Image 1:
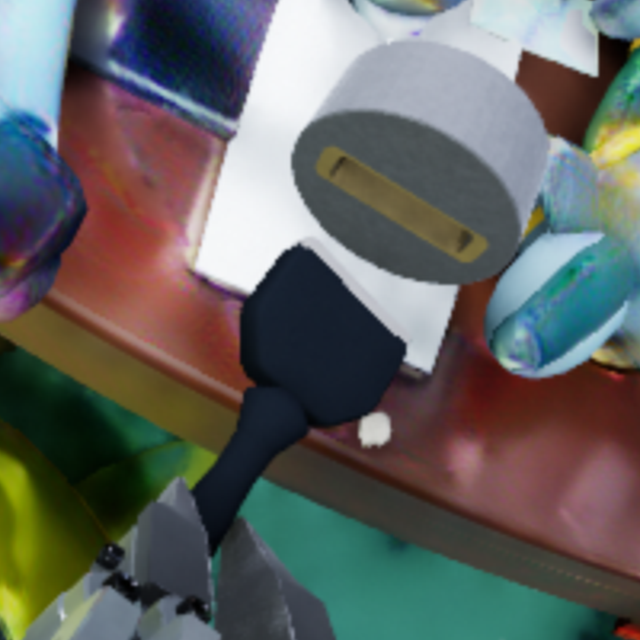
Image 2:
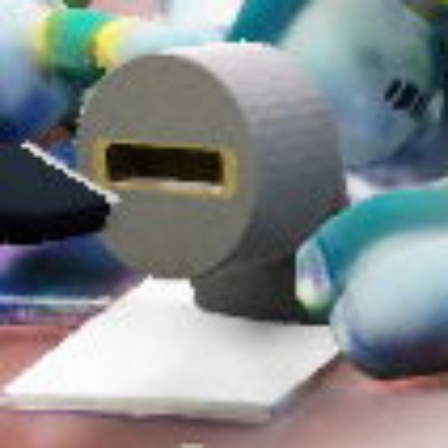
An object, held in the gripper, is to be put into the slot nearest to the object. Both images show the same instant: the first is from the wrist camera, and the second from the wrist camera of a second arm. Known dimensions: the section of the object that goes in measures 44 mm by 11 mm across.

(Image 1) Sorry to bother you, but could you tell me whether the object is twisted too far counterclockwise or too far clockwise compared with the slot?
Clockwise

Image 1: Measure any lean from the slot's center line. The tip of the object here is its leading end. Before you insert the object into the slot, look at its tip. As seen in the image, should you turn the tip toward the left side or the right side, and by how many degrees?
The left side, 4 degrees
